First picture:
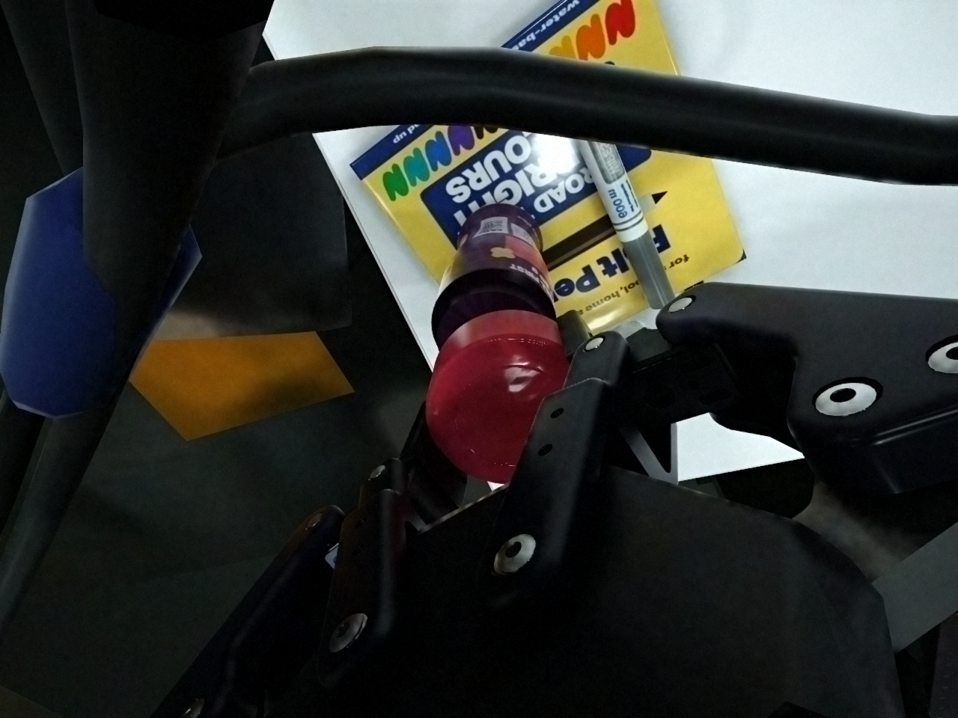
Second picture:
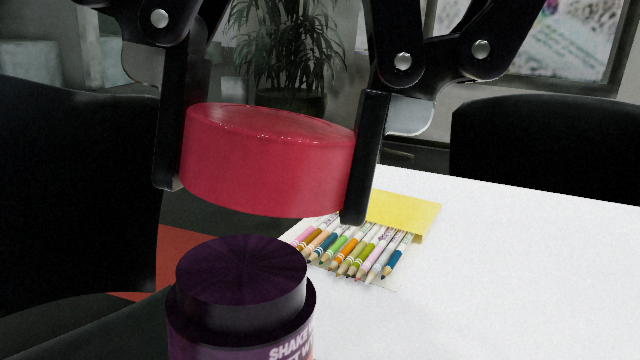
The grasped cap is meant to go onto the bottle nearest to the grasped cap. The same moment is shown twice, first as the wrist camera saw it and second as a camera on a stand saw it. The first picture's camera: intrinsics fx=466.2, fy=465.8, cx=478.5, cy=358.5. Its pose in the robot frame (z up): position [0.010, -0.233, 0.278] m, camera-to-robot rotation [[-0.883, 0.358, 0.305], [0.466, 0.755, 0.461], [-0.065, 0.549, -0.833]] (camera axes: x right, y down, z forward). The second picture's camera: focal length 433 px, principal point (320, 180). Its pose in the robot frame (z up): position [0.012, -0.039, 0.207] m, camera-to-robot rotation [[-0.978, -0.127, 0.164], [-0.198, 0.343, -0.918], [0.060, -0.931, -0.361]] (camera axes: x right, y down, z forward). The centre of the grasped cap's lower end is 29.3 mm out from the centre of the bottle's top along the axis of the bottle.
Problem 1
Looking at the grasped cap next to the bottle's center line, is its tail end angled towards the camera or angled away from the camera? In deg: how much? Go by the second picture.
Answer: Away, 4 degrees

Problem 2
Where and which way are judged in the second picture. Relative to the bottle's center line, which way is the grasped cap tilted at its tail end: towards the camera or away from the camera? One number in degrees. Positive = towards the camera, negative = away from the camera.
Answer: -4

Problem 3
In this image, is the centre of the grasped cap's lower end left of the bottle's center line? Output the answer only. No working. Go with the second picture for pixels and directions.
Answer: No

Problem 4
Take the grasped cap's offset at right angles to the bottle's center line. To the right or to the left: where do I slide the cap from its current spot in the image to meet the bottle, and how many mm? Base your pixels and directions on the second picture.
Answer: To the left, 6.9 mm

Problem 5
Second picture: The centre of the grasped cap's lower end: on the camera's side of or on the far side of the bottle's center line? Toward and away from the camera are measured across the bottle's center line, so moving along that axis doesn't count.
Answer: Camera's side

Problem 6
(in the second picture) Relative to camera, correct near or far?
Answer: Far
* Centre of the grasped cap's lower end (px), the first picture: (510, 383)
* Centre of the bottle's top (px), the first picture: (492, 342)
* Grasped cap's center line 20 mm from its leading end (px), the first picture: (512, 416)
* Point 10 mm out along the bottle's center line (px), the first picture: (491, 357)
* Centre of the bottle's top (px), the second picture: (242, 265)
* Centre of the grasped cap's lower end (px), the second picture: (265, 185)
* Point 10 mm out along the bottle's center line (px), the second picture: (242, 238)
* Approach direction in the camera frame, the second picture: [-0.06, 0.93, 0.36]
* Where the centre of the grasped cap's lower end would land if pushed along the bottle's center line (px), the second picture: (264, 269)
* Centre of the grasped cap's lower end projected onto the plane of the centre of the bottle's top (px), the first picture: (511, 336)

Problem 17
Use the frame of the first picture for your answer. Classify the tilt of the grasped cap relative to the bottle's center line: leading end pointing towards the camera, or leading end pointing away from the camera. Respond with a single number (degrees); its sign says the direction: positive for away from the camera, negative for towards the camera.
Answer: 9

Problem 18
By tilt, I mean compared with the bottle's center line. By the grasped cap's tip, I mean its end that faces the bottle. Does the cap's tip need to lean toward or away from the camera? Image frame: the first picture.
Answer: It needs to lean toward the camera.
